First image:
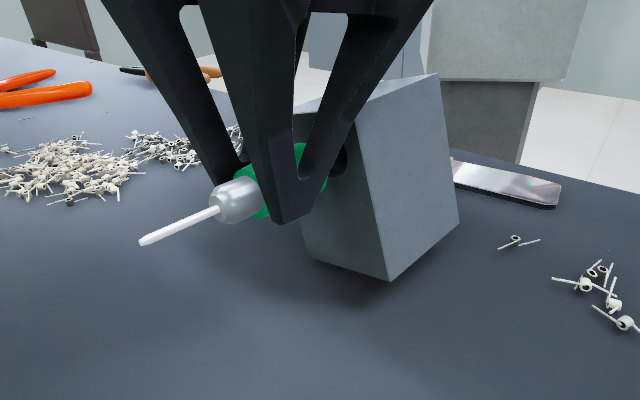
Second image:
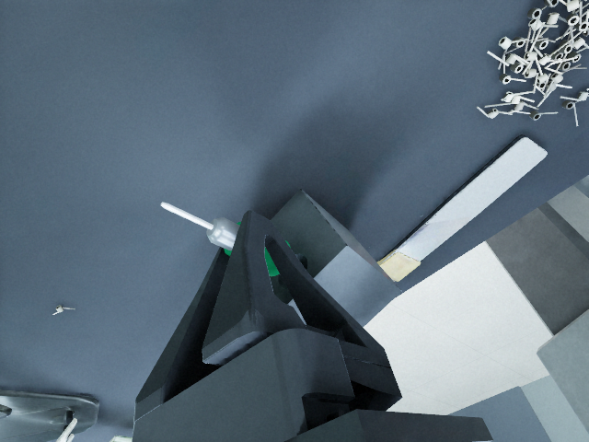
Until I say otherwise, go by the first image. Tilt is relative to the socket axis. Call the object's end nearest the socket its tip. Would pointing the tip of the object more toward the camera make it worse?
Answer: No
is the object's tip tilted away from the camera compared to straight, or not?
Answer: yes
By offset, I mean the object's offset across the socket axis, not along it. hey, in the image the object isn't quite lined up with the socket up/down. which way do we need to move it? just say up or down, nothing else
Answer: up
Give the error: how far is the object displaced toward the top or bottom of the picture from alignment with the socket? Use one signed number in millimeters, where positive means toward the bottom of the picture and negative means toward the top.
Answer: +2.3 mm
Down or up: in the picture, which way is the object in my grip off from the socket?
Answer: down
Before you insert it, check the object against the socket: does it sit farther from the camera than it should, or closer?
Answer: Farther
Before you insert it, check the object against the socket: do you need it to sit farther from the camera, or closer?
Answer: Closer
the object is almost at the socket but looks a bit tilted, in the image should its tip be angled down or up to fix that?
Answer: its tip should be angled up.
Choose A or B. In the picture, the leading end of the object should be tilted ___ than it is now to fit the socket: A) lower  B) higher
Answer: B
